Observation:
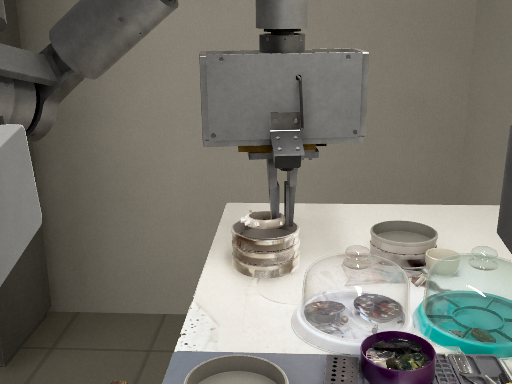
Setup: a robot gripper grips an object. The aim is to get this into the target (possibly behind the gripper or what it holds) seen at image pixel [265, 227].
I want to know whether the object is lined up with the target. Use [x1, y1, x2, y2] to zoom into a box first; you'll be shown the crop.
[200, 190, 320, 310]
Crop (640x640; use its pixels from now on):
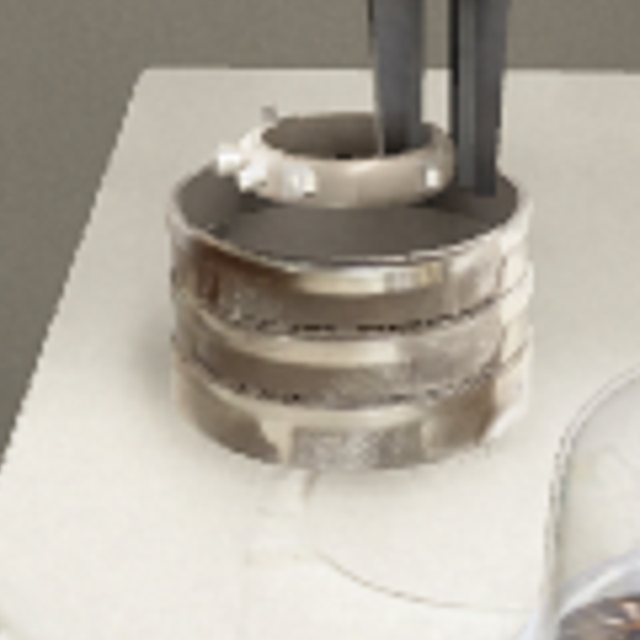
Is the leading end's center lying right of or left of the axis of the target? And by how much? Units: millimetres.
Left, 0.1 mm
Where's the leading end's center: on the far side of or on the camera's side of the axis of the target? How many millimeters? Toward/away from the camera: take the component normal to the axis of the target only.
Can't tell exactly from this view: somewhere between 4.0 mm to the camera's side and 9.0 mm to the far side. I'd look again from closer, or from another side.
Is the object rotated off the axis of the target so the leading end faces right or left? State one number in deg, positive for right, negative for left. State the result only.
+0.2
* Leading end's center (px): (347, 182)
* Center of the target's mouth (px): (348, 197)
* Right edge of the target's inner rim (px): (520, 197)
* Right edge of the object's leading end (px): (453, 181)
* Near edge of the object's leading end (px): (347, 211)
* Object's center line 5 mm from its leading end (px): (347, 156)
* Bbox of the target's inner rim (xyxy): [177, 142, 518, 259]
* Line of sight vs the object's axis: 74.2 deg
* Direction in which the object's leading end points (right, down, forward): [0.01, 0.98, 0.22]
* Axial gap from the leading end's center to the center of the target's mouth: 2.9 mm
